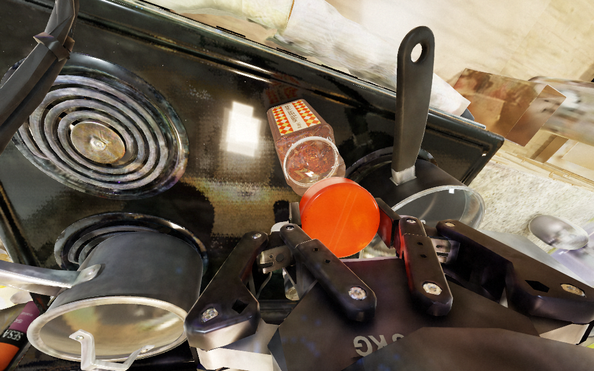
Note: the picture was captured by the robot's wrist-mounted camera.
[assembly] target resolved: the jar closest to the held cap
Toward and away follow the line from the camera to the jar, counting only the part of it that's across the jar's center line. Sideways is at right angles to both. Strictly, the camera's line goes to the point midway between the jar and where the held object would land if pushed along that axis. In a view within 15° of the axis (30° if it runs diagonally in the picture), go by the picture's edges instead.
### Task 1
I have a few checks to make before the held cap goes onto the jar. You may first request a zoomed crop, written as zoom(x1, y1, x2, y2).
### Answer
zoom(250, 140, 400, 290)
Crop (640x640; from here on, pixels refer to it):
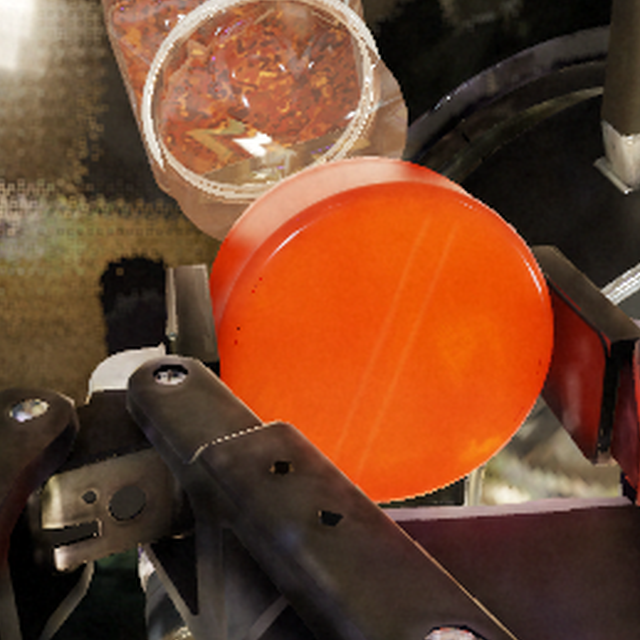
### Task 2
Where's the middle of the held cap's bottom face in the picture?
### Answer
(357, 306)
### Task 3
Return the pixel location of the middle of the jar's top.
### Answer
(289, 150)
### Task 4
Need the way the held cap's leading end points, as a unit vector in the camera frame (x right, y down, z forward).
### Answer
[-0.08, -0.23, 0.97]
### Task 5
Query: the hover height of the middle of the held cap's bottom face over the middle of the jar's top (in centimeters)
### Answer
3.24 cm
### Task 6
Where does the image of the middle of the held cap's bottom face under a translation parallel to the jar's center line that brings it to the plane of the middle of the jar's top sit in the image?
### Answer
(307, 206)
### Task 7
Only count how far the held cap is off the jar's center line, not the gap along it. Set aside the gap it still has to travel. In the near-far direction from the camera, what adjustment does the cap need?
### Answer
Move it nearer the camera.
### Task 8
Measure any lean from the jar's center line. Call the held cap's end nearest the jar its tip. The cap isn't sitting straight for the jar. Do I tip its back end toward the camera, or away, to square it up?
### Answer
Away
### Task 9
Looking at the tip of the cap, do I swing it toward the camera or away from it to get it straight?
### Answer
Toward
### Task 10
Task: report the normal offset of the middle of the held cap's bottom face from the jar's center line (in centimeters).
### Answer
1.51 cm
